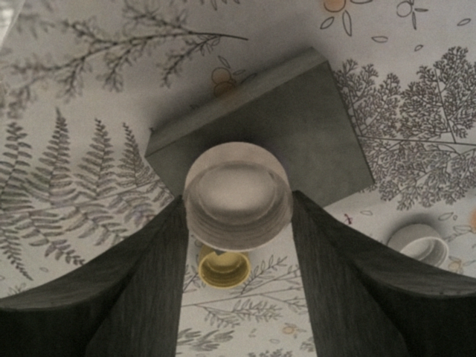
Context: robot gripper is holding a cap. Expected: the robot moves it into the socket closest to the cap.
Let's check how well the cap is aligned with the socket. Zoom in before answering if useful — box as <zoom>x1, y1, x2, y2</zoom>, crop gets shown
<zoom>90, 30, 310, 250</zoom>
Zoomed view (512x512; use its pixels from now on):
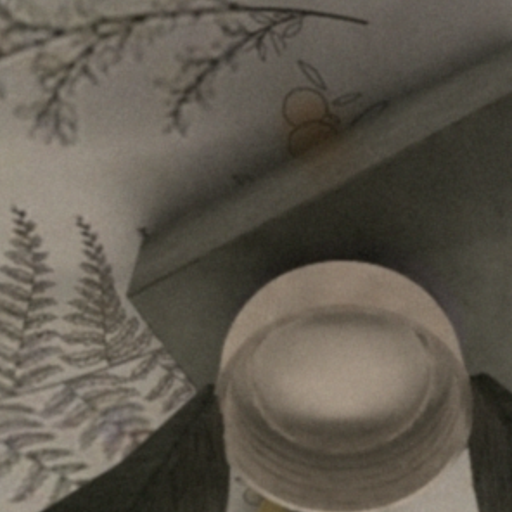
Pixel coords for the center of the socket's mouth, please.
[346, 350]
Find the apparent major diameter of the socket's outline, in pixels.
208 px
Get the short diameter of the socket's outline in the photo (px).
178 px
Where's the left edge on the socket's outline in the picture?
[243, 366]
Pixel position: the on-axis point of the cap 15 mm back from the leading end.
[343, 413]
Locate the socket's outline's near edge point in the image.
[332, 256]
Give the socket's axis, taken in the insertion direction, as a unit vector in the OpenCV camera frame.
[-0.08, -0.50, 0.86]
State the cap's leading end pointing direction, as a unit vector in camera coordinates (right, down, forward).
[-0.02, -0.52, 0.86]
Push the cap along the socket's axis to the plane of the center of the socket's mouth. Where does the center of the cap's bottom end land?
[332, 305]
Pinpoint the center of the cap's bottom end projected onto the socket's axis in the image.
[356, 410]
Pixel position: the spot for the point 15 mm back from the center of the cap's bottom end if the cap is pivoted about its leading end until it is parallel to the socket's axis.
[348, 412]
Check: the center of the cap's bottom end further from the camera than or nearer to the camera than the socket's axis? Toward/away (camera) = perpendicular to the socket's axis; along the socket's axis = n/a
nearer
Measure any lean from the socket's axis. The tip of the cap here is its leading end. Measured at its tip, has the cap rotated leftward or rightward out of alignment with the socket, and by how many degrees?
Rightward, 3°
